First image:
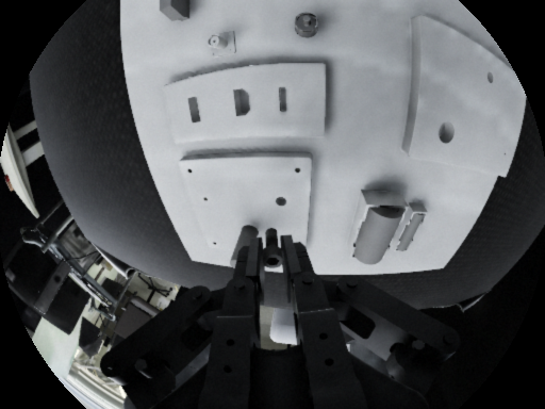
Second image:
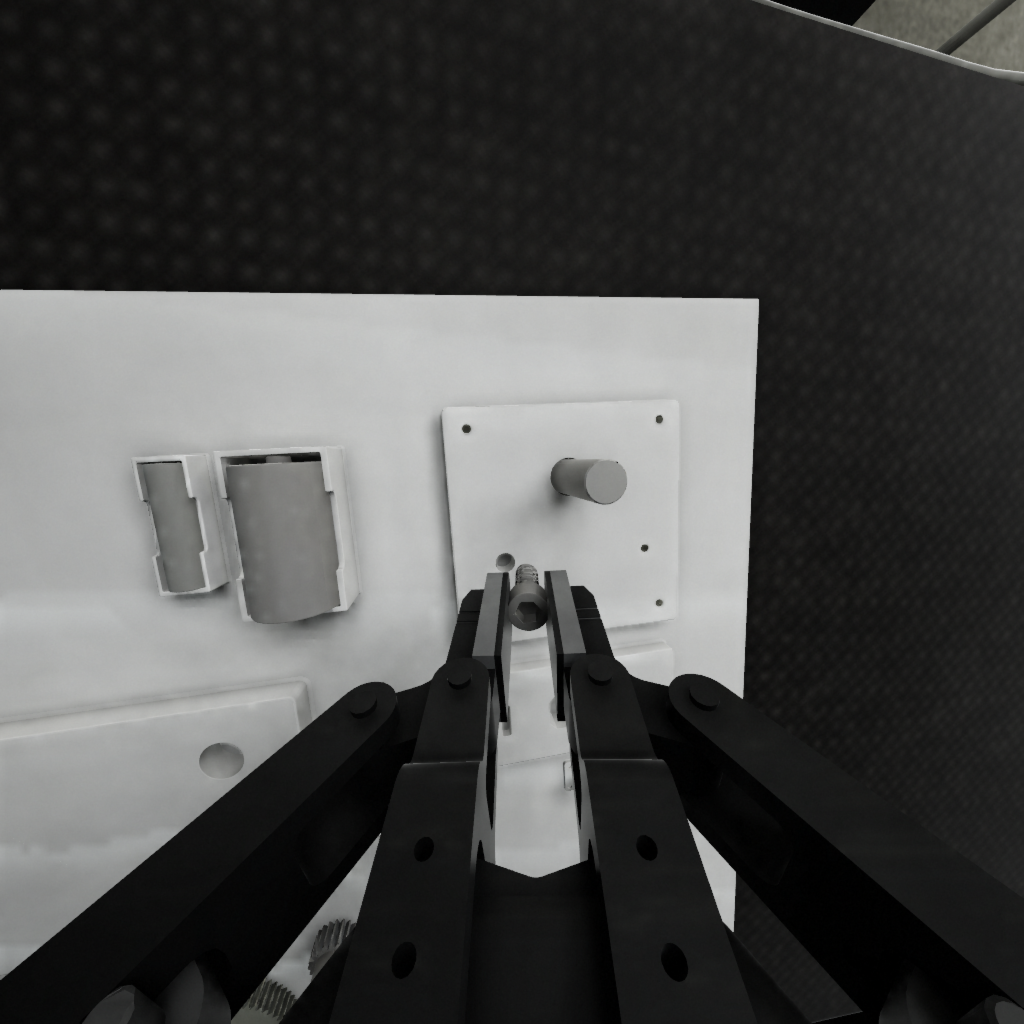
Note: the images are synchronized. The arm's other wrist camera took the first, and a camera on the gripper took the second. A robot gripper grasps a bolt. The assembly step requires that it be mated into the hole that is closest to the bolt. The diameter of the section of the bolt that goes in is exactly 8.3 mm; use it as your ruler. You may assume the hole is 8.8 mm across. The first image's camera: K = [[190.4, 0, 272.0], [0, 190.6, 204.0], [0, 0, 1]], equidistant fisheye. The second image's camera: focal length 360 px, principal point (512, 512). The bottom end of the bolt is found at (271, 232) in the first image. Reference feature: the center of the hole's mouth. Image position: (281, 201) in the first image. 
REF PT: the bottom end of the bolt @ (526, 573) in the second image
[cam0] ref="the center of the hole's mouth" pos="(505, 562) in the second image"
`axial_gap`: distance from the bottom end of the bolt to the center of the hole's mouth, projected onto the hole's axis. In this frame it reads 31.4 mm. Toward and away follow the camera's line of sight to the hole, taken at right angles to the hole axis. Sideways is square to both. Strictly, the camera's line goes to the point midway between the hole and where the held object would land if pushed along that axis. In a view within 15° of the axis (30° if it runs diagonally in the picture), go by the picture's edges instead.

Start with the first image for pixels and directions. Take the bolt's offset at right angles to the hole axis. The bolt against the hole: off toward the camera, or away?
away

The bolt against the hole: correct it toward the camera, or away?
toward the camera

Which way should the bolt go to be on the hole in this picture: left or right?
right

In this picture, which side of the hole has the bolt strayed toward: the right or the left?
It has strayed toward the left.

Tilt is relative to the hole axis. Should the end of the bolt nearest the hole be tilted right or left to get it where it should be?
right

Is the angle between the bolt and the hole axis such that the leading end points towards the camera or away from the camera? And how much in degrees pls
Away, 8°

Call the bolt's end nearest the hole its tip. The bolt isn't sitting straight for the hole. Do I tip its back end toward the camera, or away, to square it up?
Away
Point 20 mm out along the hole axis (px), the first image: (278, 217)
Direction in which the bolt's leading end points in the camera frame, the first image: [-0.04, -0.51, 0.86]
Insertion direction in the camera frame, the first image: [0.15, -0.60, 0.79]
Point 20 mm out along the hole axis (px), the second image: (512, 576)
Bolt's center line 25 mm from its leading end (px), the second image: (528, 607)
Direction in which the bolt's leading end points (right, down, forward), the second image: [0.02, -0.24, 0.97]
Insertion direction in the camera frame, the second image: [-0.16, -0.14, 0.98]
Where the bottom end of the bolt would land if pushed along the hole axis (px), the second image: (512, 553)
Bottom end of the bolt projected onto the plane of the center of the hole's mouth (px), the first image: (276, 205)

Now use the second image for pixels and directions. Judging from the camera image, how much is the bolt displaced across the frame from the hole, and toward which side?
5 mm toward the right

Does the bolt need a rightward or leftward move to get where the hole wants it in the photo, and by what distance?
Leftward, 5 mm
